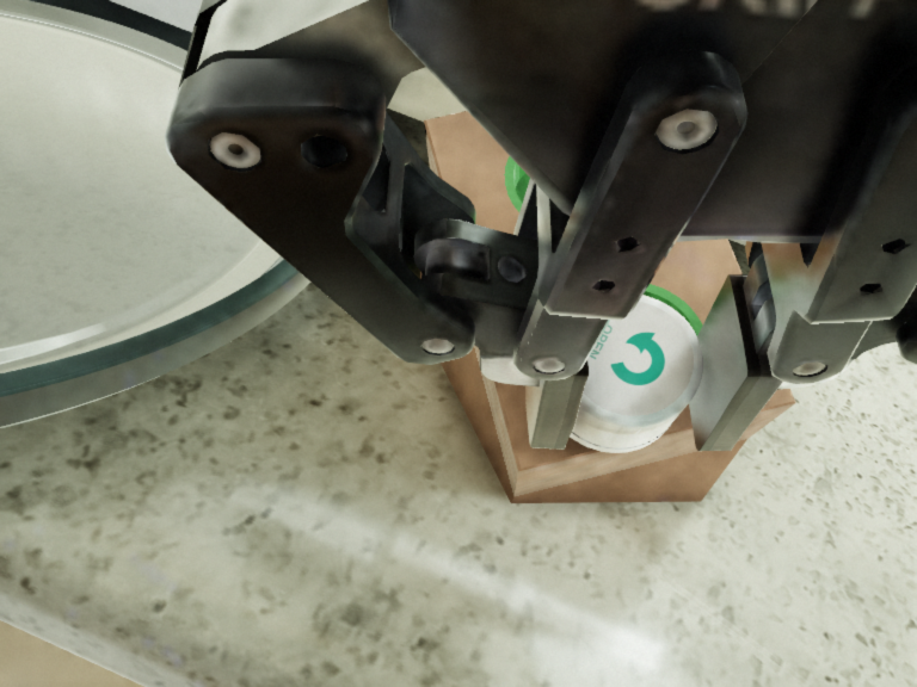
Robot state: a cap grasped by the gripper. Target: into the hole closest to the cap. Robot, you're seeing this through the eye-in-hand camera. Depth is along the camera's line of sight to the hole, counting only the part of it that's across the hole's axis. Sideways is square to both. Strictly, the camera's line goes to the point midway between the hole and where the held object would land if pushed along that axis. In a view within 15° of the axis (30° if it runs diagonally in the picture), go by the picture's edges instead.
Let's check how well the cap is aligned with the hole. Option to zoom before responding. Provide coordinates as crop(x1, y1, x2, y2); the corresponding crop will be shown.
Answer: crop(480, 220, 850, 590)
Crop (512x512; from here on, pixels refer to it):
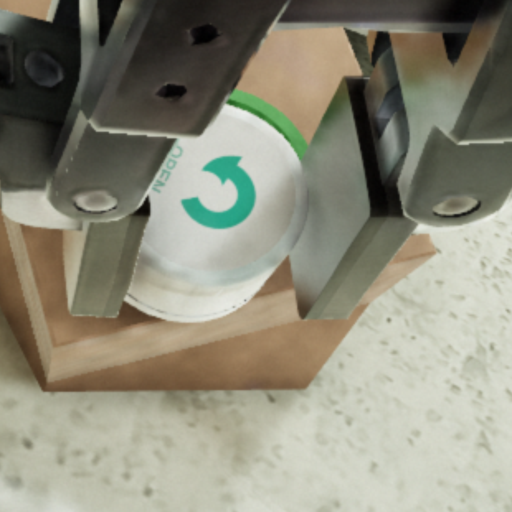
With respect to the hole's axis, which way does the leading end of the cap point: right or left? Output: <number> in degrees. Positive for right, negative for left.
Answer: -1
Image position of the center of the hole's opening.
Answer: (211, 176)
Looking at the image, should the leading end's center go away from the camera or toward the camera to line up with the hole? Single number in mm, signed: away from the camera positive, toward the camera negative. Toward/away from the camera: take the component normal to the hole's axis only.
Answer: 14.5
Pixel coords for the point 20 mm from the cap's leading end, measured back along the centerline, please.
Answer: (203, 194)
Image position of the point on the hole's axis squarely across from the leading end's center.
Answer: (217, 164)
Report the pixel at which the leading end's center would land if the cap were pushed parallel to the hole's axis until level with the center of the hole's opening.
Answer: (176, 245)
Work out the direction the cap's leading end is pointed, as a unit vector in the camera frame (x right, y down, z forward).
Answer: [0.02, 0.36, 0.93]
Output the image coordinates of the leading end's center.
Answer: (181, 234)
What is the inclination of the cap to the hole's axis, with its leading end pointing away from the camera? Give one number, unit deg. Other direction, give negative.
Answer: -1
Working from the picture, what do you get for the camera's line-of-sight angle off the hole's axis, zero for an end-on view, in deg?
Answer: 23°
